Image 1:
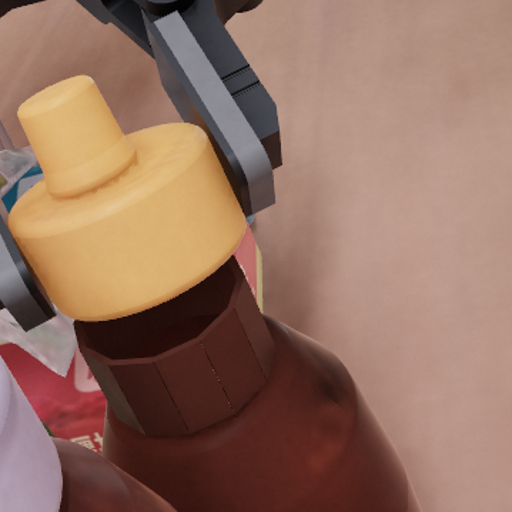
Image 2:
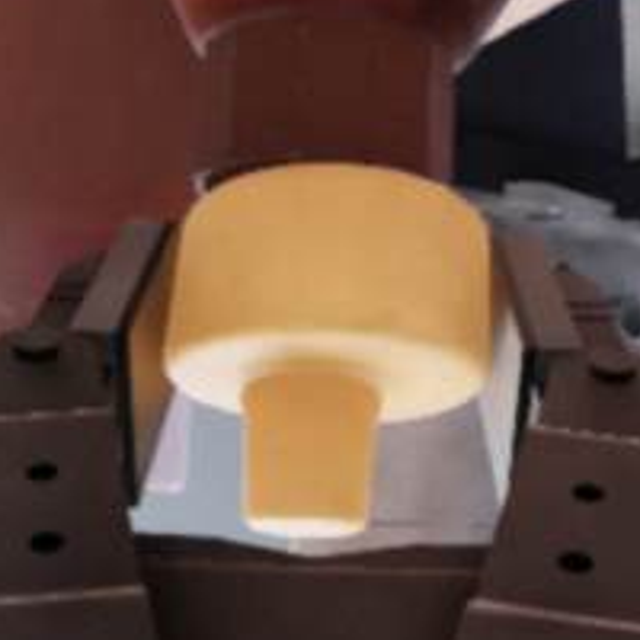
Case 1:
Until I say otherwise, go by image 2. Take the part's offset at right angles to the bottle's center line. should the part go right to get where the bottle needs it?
no
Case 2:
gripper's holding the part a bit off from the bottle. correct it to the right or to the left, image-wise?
to the left
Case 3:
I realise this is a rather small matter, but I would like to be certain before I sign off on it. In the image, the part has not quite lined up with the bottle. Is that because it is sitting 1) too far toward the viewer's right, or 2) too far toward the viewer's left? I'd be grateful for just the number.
1
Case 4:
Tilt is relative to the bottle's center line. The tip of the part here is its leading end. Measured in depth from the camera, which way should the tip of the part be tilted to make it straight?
Toward the camera
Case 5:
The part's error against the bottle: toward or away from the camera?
Toward
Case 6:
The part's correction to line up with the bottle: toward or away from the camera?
Away
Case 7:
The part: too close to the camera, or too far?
Too close
